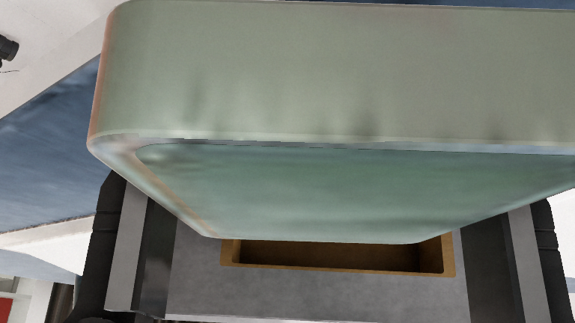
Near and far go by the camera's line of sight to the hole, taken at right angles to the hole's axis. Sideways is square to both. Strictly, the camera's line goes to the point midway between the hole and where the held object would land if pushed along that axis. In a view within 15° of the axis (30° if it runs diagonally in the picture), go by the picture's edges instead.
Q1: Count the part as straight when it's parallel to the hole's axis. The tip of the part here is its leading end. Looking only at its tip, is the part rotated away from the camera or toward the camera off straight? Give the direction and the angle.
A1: Away from the camera, 7°
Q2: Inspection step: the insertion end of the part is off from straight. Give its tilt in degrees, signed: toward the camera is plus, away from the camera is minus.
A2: -7°
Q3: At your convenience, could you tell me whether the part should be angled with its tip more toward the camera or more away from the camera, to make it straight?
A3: Toward
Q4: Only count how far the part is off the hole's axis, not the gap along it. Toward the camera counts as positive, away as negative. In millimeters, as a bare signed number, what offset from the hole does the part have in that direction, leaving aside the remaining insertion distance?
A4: -2.8
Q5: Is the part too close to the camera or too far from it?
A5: Too far
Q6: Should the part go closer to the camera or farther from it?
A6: Closer
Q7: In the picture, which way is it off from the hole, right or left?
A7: left
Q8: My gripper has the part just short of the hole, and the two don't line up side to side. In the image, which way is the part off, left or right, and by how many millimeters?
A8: Left, 12.4 mm
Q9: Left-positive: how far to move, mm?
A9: -12.4 mm
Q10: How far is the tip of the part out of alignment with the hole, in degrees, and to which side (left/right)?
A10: 2 degrees, left
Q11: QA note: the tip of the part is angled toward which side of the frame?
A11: Left
